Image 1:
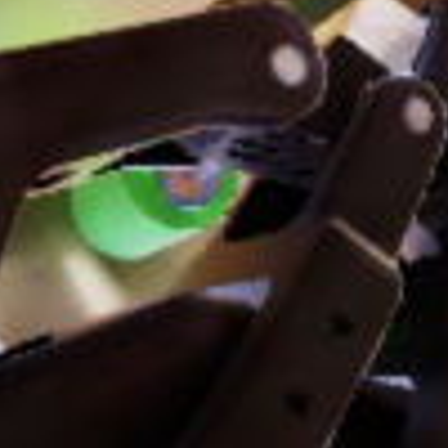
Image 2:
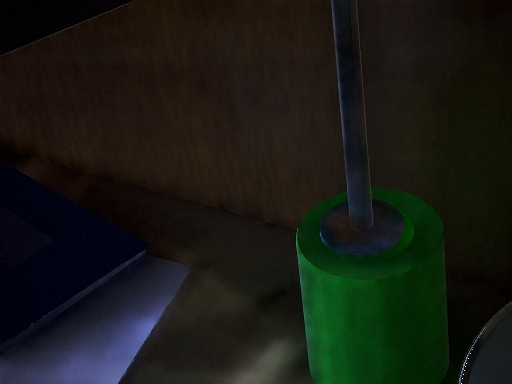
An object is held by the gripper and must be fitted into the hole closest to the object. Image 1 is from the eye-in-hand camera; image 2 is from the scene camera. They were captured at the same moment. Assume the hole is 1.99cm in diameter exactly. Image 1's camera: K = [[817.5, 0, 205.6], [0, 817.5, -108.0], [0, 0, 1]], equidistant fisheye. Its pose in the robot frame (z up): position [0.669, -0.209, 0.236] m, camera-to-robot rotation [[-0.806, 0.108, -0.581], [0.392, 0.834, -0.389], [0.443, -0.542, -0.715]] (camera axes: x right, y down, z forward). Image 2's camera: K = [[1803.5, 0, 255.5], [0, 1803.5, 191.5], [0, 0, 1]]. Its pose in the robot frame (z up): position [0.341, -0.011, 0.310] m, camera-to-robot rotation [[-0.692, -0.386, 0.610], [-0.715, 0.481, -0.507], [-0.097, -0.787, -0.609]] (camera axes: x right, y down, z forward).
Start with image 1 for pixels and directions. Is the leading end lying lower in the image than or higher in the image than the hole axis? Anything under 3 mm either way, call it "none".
none
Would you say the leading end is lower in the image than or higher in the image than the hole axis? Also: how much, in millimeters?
1.9 mm lower
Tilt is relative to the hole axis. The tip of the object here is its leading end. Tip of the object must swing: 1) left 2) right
2
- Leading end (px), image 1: (186, 173)
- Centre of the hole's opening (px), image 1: (180, 167)
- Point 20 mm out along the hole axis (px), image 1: (216, 144)
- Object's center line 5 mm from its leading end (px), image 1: (195, 168)
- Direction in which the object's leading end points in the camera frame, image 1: [-0.47, 0.53, 0.71]
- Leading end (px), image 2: (362, 231)
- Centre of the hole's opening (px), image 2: (369, 232)
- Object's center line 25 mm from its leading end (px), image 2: (355, 143)
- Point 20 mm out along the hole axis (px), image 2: (363, 161)
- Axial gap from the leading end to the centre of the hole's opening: 1.7 mm
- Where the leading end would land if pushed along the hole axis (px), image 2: (362, 236)
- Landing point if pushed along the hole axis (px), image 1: (183, 175)
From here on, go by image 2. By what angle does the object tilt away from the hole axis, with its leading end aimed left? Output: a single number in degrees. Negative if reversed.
0
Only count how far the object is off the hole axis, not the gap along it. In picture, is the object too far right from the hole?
No
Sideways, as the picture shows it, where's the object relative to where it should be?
Too far left
